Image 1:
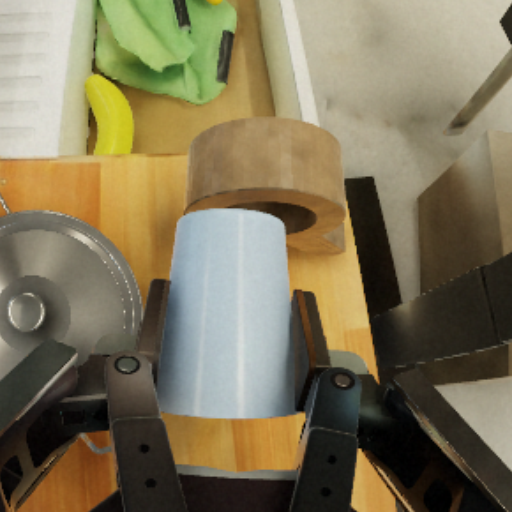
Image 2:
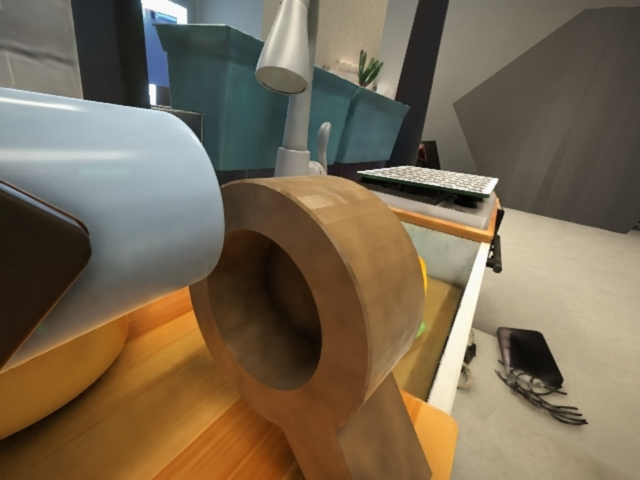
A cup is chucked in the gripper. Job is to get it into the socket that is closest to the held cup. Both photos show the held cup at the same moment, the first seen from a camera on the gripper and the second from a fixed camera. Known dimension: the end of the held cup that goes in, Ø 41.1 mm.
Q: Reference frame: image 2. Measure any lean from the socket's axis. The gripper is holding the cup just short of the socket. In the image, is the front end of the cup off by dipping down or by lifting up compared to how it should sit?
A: up
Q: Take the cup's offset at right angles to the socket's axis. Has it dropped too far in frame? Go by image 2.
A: No
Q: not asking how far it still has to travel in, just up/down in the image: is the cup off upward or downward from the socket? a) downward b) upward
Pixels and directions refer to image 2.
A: b
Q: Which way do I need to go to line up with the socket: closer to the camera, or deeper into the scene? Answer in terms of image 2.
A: Closer to the camera.
